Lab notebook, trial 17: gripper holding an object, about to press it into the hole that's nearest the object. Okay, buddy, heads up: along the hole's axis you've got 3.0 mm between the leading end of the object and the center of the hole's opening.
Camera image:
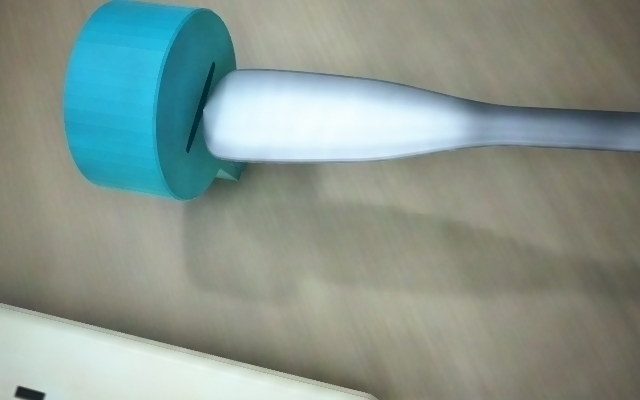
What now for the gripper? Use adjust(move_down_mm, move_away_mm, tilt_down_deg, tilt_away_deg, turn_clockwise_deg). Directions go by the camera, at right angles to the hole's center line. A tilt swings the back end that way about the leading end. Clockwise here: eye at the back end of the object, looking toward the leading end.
adjust(-0.9, 4.5, 3, 1, 0)
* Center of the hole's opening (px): [201, 106]
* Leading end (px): [204, 111]
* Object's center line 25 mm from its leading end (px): [310, 119]
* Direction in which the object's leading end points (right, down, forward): [-0.96, -0.10, 0.27]
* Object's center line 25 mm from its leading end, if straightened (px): [310, 126]
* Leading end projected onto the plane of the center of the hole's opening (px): [192, 109]
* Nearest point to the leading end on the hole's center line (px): [212, 108]
